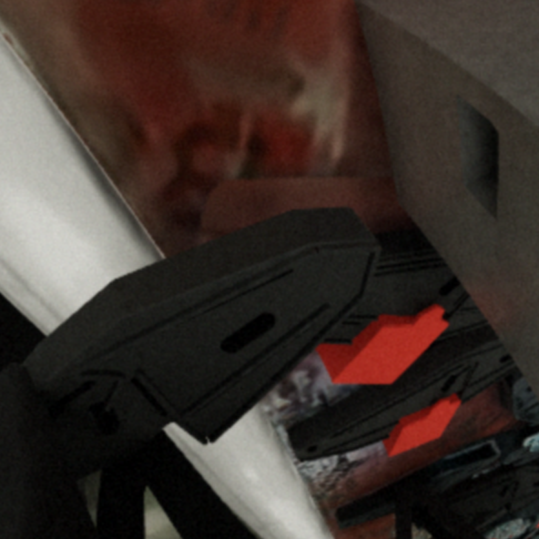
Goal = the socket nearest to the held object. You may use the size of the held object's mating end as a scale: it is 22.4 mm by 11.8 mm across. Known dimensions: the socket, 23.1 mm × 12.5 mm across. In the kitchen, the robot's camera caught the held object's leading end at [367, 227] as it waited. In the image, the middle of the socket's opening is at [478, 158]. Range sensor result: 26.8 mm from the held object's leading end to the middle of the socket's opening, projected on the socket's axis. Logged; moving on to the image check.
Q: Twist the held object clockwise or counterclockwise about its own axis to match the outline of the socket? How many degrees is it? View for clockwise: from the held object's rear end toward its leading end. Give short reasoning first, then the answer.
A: Across its leading end, its midline runs from [352, 208] to [382, 247]
Matched to the socket, that would run from [352, 208] to [383, 248]
So it's rolled about 2° counterclockwise
Answer: clockwise, 2 deg
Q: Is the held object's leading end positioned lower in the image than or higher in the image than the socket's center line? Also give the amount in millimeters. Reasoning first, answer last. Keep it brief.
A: Leading end at [367, 227], socket at [478, 158]
Gap along the axis ≈ 26.8 mm
Pushed straight in, it lands at [485, 172]
Its miss has a component of 15.1 px toward the bottom of the picture
Scale that way ≈ 5.4 px/mm
Offset = 15.1 / 5.4 = 2.8 mm
Answer: lower, 2.8 mm
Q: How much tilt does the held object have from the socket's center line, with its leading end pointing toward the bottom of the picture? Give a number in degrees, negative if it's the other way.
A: -11
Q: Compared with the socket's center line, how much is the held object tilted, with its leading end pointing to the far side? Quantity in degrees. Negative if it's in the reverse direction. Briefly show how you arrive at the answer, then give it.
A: If it were straight, the held object would be seen about 77° from end-on
It's seen about 88° from end-on
Its rear end leans 88 - 77 = 11° to the far side, so its leading end points to the near side
Answer: -11
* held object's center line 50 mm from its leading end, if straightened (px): [123, 344]
